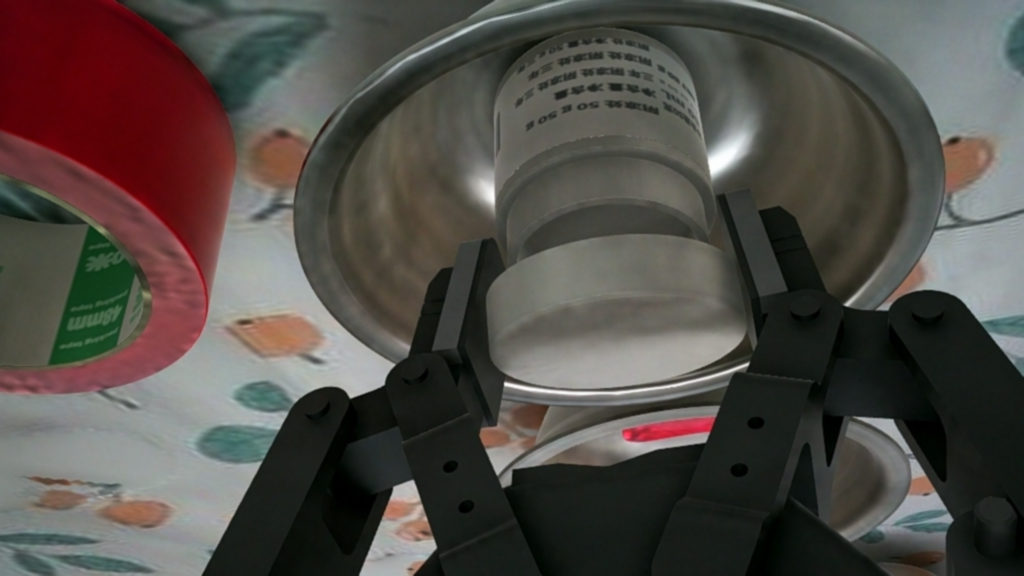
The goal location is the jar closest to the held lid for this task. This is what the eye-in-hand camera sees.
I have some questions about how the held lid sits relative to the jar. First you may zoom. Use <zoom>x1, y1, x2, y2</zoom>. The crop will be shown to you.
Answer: <zoom>390, 130, 770, 510</zoom>
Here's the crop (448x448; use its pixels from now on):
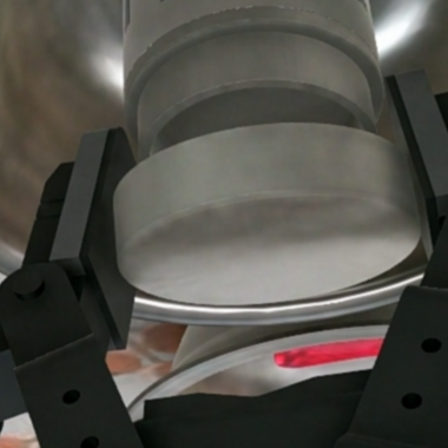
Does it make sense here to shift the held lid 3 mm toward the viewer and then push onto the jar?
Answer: Not yet. That move goes the wrong way. Tilt the held lid's tail end 12 degrees toward the viewer, pivoting on its leading end. Shift the held lid 3 mm away from the viewer. Then slide it straight on.
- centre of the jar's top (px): (257, 158)
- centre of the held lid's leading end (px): (260, 190)
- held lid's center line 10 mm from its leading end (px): (267, 244)
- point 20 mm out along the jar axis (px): (266, 252)
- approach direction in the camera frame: [-0.02, -0.81, 0.59]
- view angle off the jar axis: 53 degrees
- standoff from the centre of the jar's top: 9 mm
